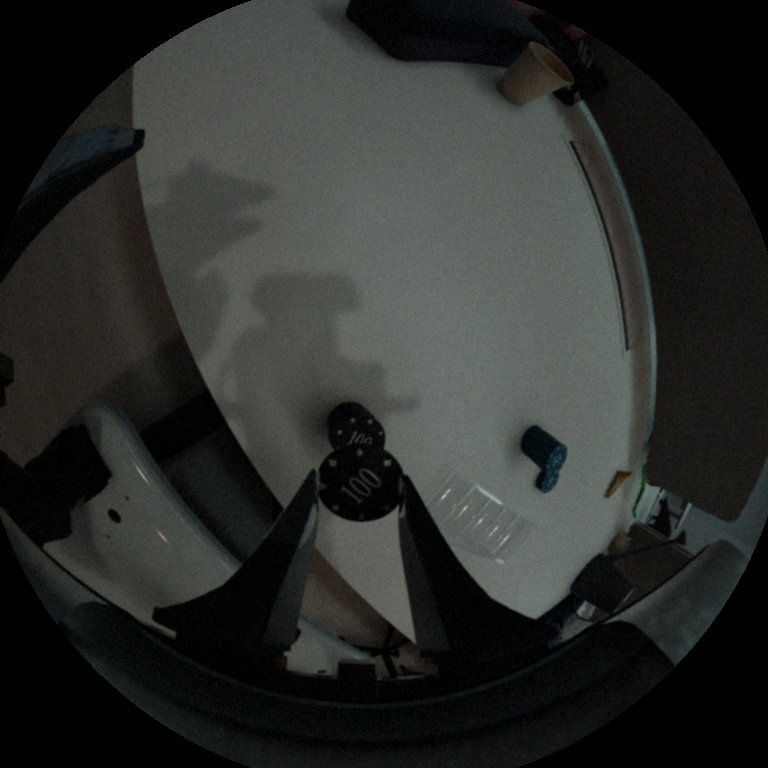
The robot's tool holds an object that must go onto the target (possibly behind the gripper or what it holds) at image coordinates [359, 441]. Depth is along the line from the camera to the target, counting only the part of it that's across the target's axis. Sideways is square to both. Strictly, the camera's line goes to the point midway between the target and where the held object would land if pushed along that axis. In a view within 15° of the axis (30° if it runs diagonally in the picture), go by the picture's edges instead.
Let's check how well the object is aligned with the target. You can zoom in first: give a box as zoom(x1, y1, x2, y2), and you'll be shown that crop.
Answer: zoom(190, 330, 450, 590)
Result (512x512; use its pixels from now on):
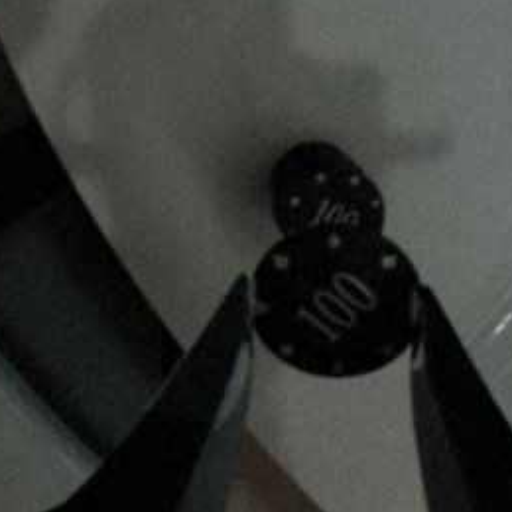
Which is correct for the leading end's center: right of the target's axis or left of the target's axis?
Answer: left
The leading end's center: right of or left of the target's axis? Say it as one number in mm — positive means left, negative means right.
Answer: 9.8
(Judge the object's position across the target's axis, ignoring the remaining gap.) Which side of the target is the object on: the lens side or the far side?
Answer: the lens side
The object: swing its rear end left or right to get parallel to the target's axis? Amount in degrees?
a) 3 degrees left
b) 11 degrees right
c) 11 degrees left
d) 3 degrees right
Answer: b
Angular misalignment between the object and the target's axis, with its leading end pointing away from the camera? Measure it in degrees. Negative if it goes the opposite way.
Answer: 8
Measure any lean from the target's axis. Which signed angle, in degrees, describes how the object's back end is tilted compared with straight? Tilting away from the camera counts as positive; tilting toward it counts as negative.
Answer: -8°
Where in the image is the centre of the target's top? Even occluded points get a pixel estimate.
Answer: (334, 218)
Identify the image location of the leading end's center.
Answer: (336, 302)
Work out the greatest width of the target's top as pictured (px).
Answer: 106 px
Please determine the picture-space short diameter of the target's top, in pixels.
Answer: 94 px
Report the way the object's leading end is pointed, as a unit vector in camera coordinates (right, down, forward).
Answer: [-0.06, -0.15, 0.99]
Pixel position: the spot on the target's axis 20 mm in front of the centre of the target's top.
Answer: (347, 242)
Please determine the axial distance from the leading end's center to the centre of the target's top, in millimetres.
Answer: 76.3 mm
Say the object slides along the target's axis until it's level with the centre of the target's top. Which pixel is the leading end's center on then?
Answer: (288, 187)
